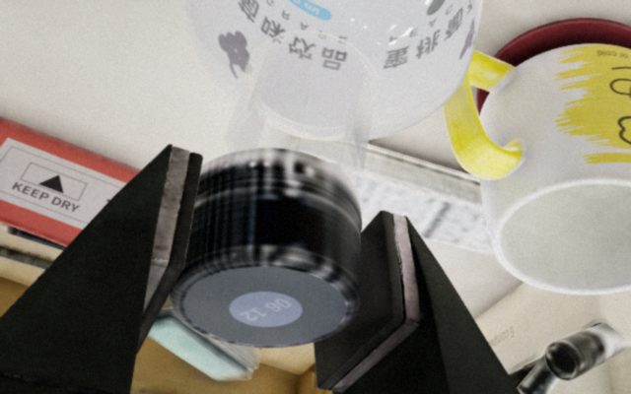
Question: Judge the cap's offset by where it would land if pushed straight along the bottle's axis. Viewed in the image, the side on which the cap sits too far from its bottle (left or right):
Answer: Left
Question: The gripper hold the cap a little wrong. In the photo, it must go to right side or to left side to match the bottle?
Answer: Right side
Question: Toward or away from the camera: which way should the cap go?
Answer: Toward the camera
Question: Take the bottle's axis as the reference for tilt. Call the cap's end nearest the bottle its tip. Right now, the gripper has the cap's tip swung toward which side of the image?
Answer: Left
